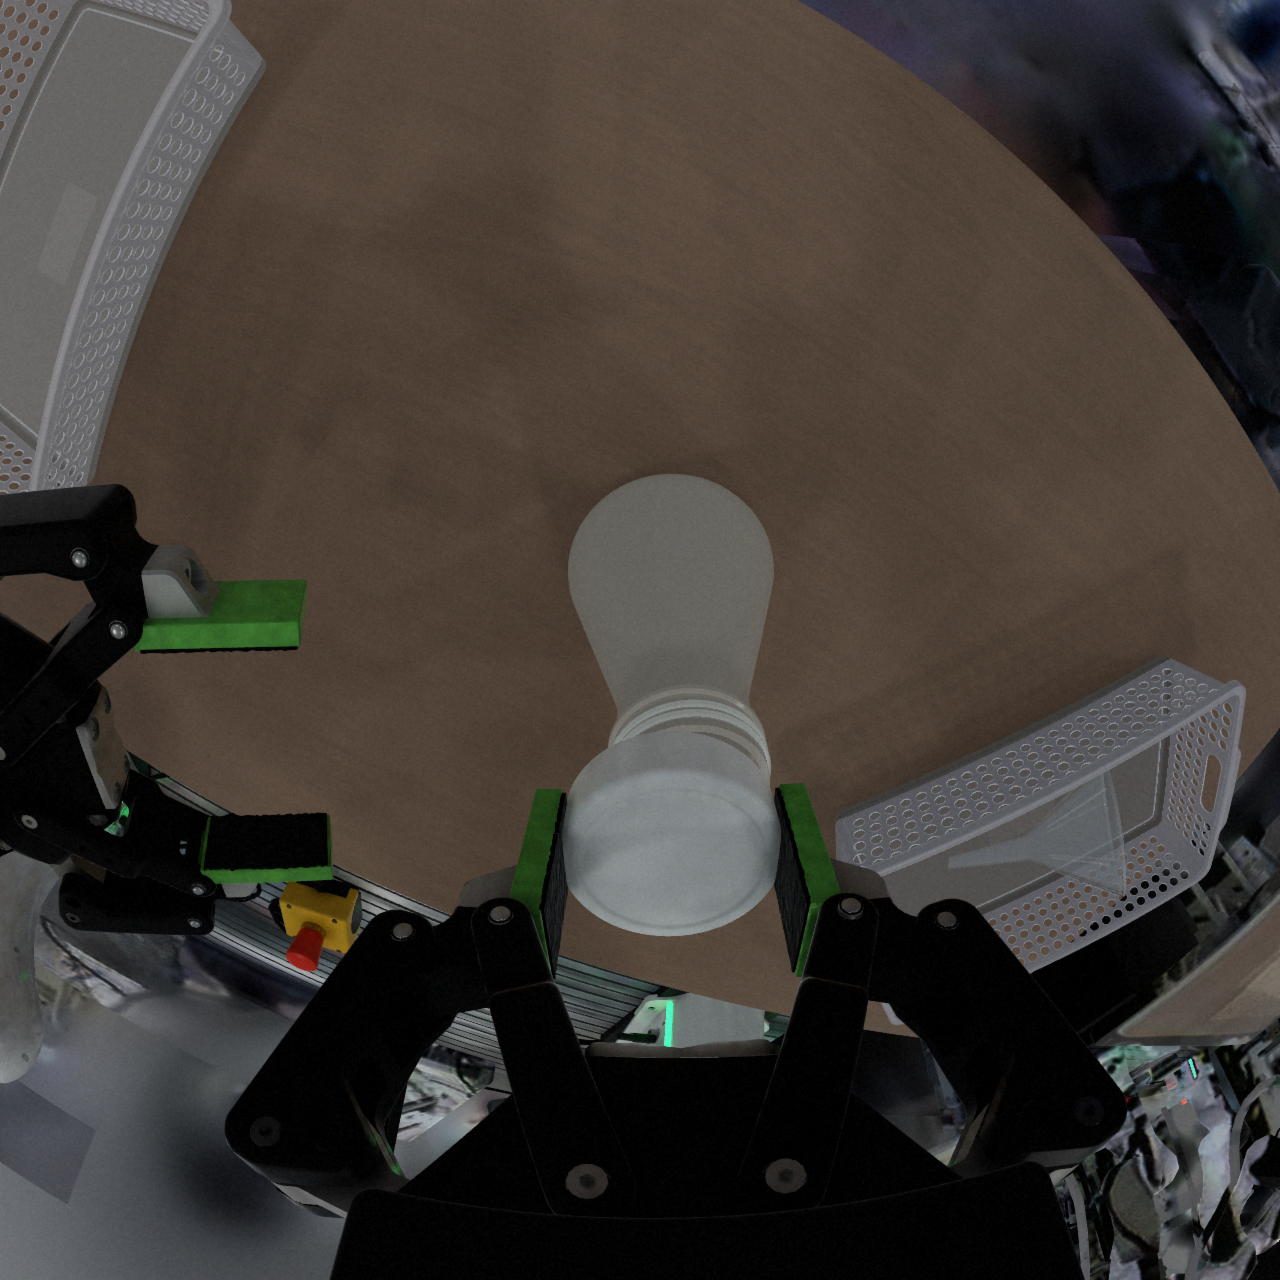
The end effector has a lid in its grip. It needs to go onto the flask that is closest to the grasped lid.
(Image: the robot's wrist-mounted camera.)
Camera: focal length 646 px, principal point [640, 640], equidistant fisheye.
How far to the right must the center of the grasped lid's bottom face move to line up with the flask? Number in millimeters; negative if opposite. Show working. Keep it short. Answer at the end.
Leading end at [670, 818], flask at [691, 789]
Gap along the axis ≈ 14.5 mm
Pushed straight on, it lands at [668, 781]
Its miss has a component of 22.3 px to the left
Scale that way ≈ 3.58 px/mm
Offset = 22.3 / 3.58 = 6.2 mm
=> +6.2
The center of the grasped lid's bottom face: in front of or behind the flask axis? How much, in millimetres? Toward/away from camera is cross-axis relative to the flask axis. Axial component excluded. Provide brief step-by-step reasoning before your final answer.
Leading end at [670, 818], flask at [691, 789]
Gap along the axis ≈ 14.5 mm
Pushed straight on, it lands at [668, 781]
Its miss has a component of 9.6 px toward the viewer
Scale that way ≈ 2.65 px/mm
Offset = 9.6 / 2.65 = 3.6 mm
=> 3.6 mm in front
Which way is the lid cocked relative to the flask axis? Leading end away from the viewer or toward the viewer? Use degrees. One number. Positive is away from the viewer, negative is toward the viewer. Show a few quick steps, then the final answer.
If it were straight, the lid would be seen about 45° from end-on
It's seen about 38° from end-on
Its rear end leans 45 - 38 = 7° toward the viewer, so its leading end points away from the viewer
=> +7
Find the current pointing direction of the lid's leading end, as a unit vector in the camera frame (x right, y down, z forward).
[0.01, -0.38, 0.92]
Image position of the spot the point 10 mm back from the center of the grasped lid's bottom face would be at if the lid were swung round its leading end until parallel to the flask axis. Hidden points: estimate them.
[671, 845]
